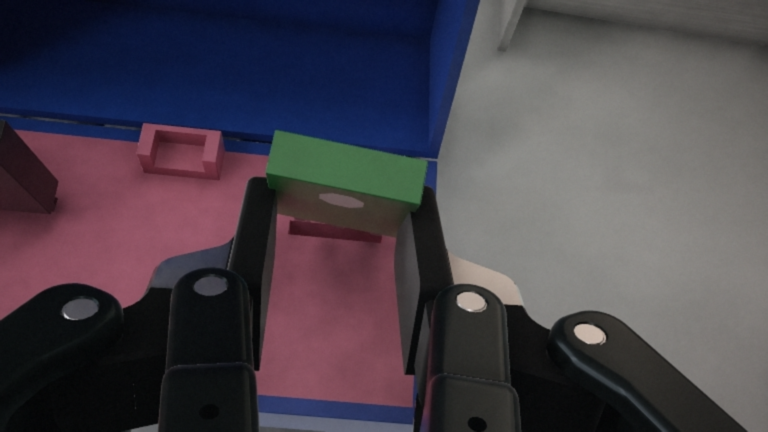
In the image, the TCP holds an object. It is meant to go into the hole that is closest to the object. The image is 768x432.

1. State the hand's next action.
Swing the object's rear end 12 degrees to the far side, pivoting on its leading end. Turn it 6 degrees counterclockwise, as seen from its rear end. Shift the object 2 mm to the near side. Then guide it straight in.
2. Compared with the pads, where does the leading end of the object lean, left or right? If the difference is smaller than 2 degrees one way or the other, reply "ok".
ok
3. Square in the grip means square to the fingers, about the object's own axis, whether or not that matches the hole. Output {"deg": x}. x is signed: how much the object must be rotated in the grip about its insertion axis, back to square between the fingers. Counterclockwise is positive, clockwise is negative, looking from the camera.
{"deg": 8}
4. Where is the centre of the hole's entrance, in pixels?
(336, 231)
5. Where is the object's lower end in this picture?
(338, 225)
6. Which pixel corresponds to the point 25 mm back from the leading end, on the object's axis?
(342, 202)
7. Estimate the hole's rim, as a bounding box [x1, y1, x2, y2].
[288, 220, 384, 242]
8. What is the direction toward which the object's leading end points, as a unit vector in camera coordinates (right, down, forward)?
[-0.09, 0.22, 0.97]
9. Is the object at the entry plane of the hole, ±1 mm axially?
Yes
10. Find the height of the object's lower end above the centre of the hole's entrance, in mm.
1
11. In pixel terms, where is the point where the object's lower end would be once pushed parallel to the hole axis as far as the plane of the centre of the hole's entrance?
(338, 226)
